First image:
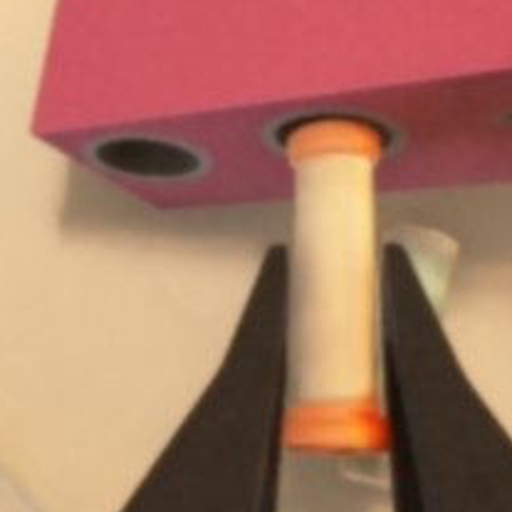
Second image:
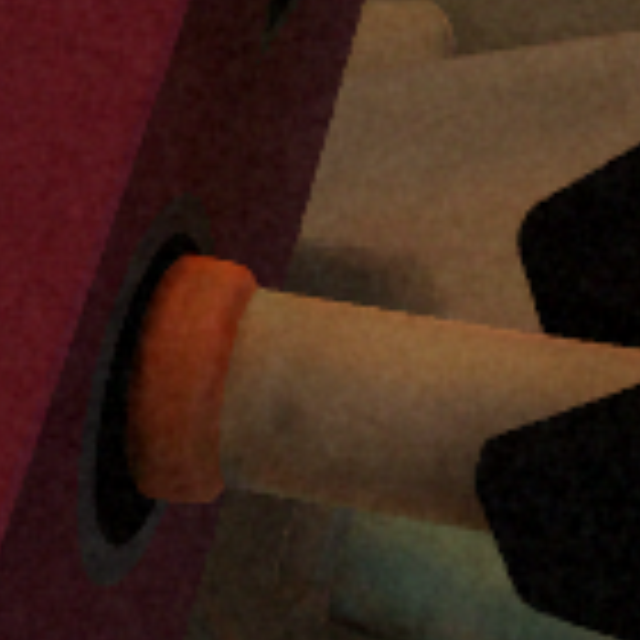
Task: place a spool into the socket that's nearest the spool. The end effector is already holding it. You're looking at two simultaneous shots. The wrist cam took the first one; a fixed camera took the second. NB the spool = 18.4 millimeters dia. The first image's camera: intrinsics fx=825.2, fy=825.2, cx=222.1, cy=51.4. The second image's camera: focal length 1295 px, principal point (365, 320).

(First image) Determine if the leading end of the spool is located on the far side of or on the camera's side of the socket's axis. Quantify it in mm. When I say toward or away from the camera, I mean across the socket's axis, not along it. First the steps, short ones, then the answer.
The first image: leading end at (333, 136), socket at (333, 137)
The second image: leading end at (159, 373), socket at (154, 389)
Let g be the gap along the axis, d the offset away from the first image's camera, and s the offset to the right in the first image
s ≈ -0.1 mm
In the first image it looks -0.3 mm out along the axis: 0.92 g + 0.38 d = -0.3
In the second image it looks -1.2 mm across the axis (down is positive): 0.63 d - 0.78 s = -1.2
Solving: g = 0.5 mm, d = -2.0 mm
Answer: camera's side, 2.0 mm
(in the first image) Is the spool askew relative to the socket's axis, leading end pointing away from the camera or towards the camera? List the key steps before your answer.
If it were straight, the spool would be seen about 68° from end-on
It's seen about 66° from end-on
Its back end leans 68 - 66 = 2° towards the camera, so its leading end points away from the camera
Answer: away
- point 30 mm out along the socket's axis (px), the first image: (330, 285)
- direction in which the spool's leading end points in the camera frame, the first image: [0.06, -0.86, 0.50]
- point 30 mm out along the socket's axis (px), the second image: (540, 470)
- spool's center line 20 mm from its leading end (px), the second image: (419, 415)
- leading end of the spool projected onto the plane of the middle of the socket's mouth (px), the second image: (152, 371)
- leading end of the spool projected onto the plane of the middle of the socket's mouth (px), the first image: (333, 133)
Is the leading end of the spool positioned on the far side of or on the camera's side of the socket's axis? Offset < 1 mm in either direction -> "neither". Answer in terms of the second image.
camera's side
